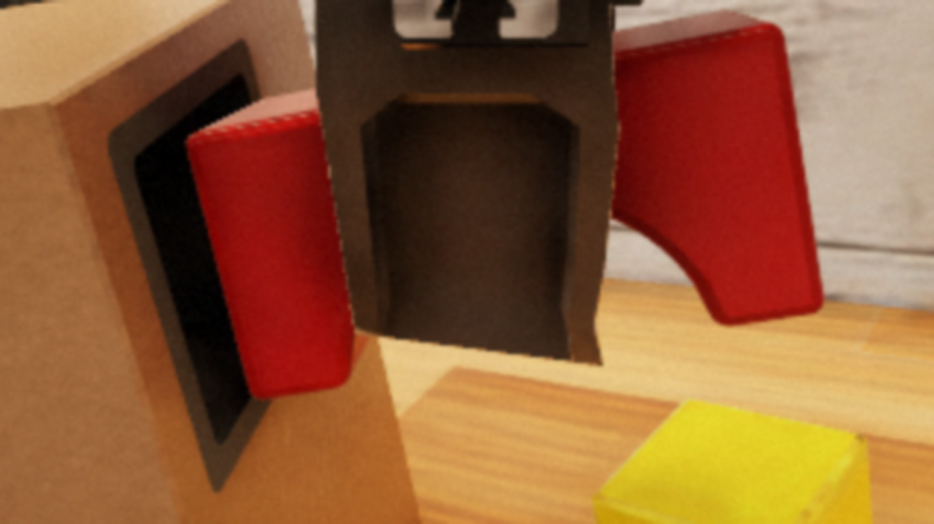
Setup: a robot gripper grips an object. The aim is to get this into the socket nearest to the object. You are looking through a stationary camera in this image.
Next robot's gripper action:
Tilt the object's tail end 4° down in the image and 4° toward the camera, pivoting on its leading end. Twist it 9° counterclockwise, as seen from its tail end. Then slide it straight in.
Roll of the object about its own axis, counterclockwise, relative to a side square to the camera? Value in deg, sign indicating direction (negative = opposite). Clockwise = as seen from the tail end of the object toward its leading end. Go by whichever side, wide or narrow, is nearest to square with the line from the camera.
11
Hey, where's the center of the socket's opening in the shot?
(231, 246)
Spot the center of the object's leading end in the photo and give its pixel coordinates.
(252, 239)
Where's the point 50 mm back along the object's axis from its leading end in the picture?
(677, 160)
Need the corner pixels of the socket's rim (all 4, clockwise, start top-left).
(130, 159), (243, 69), (304, 308), (218, 451)
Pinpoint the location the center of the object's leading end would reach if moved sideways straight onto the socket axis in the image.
(252, 243)
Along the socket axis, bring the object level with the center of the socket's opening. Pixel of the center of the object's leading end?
(231, 241)
